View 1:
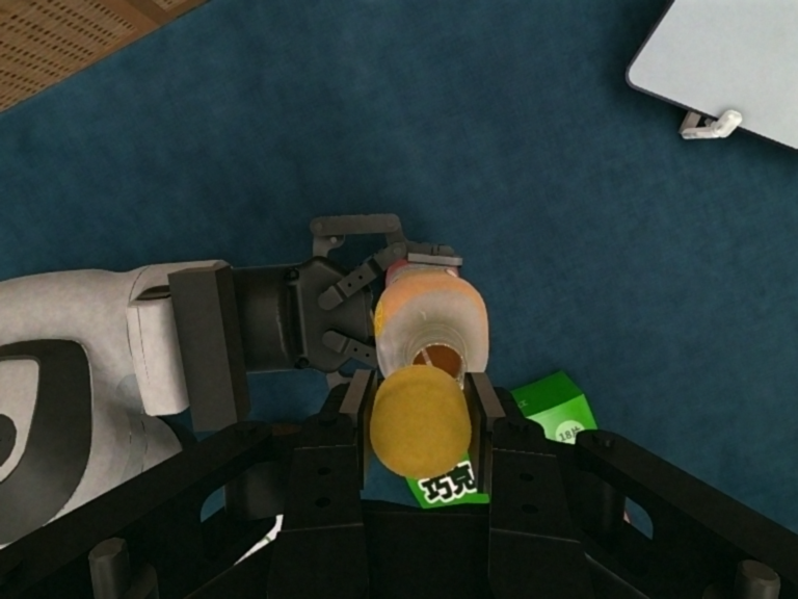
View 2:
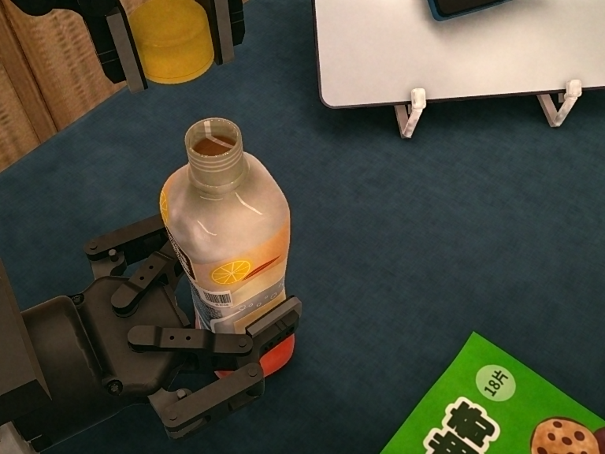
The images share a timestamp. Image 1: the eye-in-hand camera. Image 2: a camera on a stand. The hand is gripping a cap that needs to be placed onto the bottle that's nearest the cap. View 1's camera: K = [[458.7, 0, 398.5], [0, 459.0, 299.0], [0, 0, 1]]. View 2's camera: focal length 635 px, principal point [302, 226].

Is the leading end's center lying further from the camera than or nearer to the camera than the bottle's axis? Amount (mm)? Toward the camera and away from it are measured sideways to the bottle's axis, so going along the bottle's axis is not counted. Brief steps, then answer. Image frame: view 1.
View 1: leading end at [419, 408], bottle at [437, 370]
View 2: leading end at [175, 58], bottle at [213, 137]
Let g be the gap along the axis, d the offset away from view 1's camera, and s the offset to the right in view 1
s ≈ -8.6 mm
In view 1 it looks 11.2 mm out along the axis: 0.36 g + 0.93 d + 0.06 s = 11.2
In view 2 it looks 32.6 mm out along the axis: 0.7 g - 0.66 d + 0.28 s = 32.6
Solving: g = 45.3 mm, d = -5.0 mm
So: 5.0 mm nearer
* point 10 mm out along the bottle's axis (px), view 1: [439, 378]
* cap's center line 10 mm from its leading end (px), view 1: [420, 421]
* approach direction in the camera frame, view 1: [0.01, -0.20, 0.98]
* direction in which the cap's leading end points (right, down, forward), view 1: [0.04, -0.18, 0.98]
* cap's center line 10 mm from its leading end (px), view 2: [170, 37]
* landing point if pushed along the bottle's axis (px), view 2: [191, 138]
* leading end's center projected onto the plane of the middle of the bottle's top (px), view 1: [416, 362]
